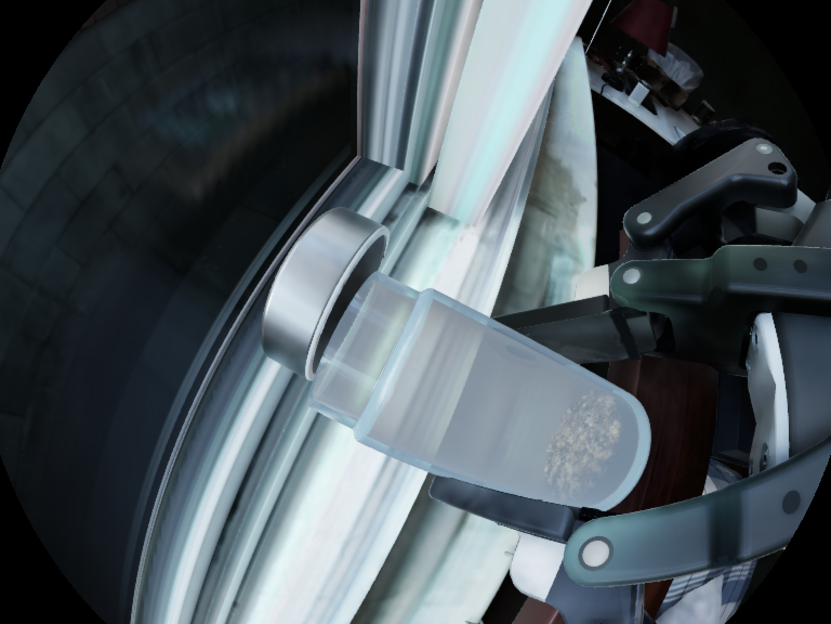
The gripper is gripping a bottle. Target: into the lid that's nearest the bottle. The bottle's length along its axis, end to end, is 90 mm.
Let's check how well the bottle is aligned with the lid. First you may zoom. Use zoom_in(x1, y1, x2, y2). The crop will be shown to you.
zoom_in(210, 70, 670, 530)
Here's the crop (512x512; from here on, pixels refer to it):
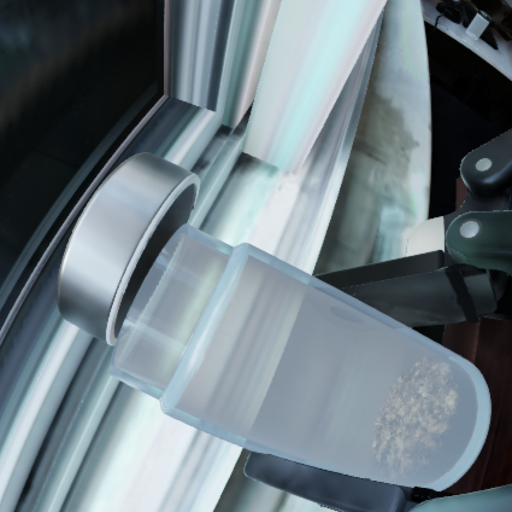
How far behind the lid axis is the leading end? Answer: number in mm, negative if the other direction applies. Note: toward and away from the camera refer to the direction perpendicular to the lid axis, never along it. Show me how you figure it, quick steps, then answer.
Leading end at (150, 300), lid at (156, 261)
Gap along the axis ≈ 2.8 mm
Pushed straight in, it lands at (139, 294)
Its miss has a component of 1.0 px toward the viewer
Scale that way ≈ 0.7 px/mm
Offset = 1.0 / 0.7 = 1.4 mm
Answer: -1.4
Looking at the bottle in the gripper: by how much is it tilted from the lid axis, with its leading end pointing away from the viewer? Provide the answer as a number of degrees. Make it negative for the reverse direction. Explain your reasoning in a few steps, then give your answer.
If it were straight, the bottle would be seen about 83° from end-on
It's seen about 82° from end-on
Its tail end leans 83 - 82 = 1° toward the viewer, so its leading end points away from the viewer
Answer: +1
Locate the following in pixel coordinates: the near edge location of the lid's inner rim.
(143, 247)
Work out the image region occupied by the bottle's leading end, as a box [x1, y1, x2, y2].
[108, 223, 187, 375]
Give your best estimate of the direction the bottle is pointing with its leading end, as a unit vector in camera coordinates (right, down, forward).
[-0.90, -0.44, -0.03]
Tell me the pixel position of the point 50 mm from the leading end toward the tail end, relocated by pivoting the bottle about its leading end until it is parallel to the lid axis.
(336, 388)
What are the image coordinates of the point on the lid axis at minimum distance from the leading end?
(167, 267)
